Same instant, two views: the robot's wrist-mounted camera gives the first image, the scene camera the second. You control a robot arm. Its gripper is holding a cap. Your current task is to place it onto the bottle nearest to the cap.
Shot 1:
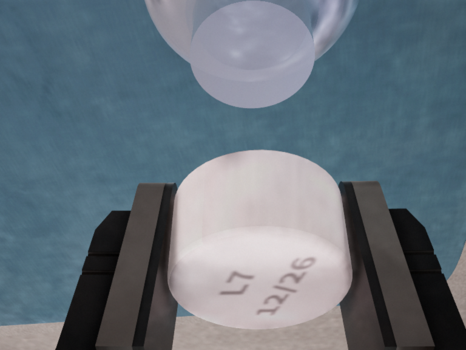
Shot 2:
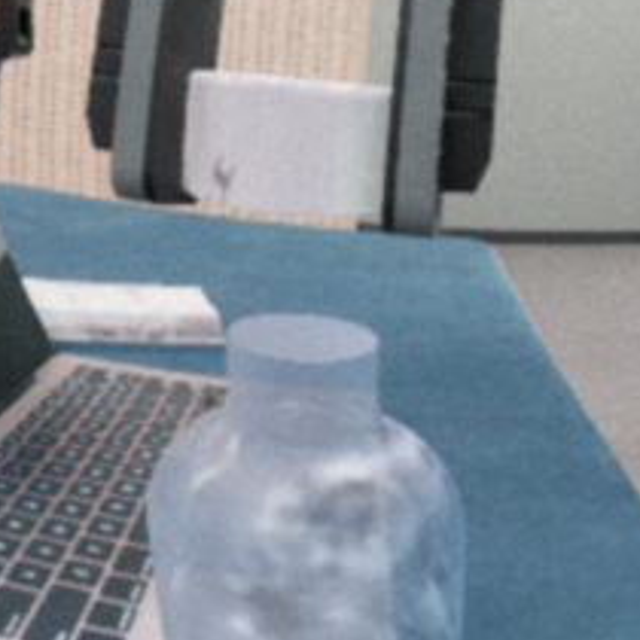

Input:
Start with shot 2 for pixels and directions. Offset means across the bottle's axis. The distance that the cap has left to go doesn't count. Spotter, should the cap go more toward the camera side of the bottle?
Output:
No

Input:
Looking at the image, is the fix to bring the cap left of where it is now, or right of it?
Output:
The fix is to bring it right.

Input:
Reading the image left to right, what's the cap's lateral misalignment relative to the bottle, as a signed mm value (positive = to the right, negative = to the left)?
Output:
-2.8 mm
